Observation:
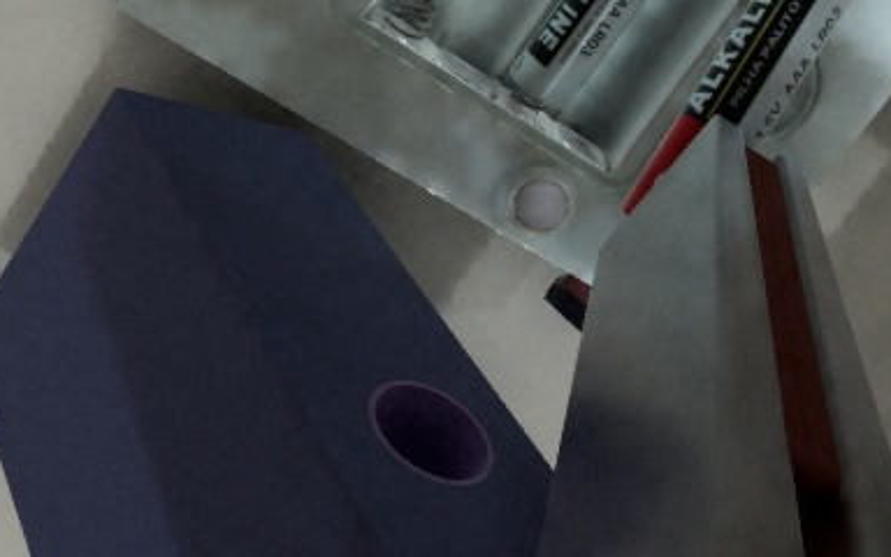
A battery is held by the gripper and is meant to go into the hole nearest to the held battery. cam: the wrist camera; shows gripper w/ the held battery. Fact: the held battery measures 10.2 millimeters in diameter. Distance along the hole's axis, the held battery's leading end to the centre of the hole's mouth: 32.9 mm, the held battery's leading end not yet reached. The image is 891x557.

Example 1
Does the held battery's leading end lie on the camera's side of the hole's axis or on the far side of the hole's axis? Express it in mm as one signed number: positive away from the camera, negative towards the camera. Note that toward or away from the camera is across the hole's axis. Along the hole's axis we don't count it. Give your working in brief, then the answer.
Leading end at [650, 241], hole at [433, 430]
Gap along the axis ≈ 32.9 mm
Pushed straight in, it lands at [493, 451]
Its miss has a component of 19.2 px away from the camera
Scale that way ≈ 4.73 px/mm
Offset = 19.2 / 4.73 = 4.1 mm
Final answer: 4.1
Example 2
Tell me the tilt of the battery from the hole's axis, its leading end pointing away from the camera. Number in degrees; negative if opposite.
-13
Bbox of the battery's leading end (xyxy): [614, 218, 686, 264]
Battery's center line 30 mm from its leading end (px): [784, 26]
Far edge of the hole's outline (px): [455, 403]
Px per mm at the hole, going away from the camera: 4.9
